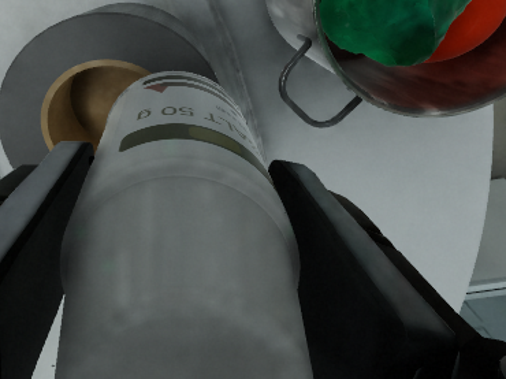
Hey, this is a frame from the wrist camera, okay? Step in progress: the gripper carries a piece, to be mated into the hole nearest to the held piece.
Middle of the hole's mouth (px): [113, 127]
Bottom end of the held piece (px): [177, 138]
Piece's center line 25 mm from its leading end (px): [178, 183]
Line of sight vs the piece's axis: 25 degrees
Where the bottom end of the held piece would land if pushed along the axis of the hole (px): [176, 111]
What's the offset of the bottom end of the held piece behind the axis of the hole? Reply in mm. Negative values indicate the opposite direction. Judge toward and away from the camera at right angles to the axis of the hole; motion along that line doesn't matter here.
-11.4
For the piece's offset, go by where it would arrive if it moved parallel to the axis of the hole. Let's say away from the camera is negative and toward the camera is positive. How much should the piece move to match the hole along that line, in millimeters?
-11.4 mm
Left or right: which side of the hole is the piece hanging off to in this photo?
right
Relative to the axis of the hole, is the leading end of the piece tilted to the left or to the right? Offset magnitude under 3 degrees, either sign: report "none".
none
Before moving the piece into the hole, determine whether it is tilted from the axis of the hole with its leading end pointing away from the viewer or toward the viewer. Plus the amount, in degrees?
Away, 4 degrees
